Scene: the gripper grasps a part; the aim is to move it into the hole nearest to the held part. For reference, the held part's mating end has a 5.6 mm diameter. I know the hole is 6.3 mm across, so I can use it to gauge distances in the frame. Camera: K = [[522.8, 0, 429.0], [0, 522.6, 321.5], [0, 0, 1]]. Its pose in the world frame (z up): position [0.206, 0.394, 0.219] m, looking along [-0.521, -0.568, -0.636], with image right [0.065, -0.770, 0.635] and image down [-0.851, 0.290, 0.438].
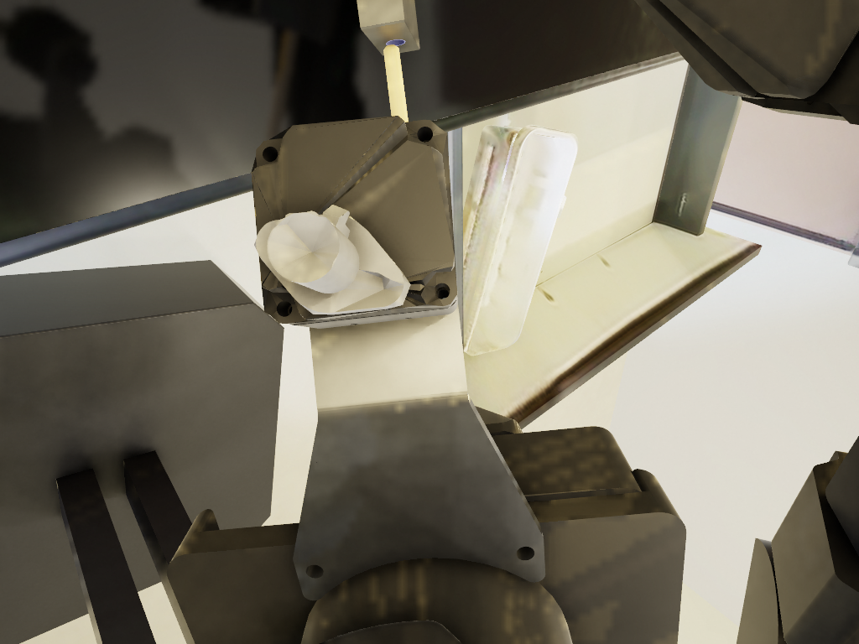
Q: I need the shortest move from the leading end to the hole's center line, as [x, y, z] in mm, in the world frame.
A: [-0.8, -3.4, -1.4]
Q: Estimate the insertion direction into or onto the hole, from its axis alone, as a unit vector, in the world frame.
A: [0.93, -0.07, -0.37]
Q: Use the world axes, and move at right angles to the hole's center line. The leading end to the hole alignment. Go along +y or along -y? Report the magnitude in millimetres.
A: -y, 3 mm
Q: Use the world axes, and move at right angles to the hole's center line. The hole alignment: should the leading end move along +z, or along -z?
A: -z
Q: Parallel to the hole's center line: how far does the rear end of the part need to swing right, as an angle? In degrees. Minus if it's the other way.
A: 0
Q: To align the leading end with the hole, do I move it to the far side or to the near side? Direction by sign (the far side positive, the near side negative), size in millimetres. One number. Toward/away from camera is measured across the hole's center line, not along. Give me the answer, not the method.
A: +3
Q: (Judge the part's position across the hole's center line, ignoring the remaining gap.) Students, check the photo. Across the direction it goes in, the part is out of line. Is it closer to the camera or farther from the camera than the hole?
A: Closer
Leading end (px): (390, 46)
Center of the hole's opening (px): (395, 42)
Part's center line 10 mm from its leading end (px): (394, 77)
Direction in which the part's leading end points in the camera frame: [-0.12, -0.97, -0.20]
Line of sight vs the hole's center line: 74°
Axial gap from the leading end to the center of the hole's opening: 2 mm
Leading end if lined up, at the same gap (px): (396, 48)
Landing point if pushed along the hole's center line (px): (390, 40)
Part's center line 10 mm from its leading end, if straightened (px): (394, 77)
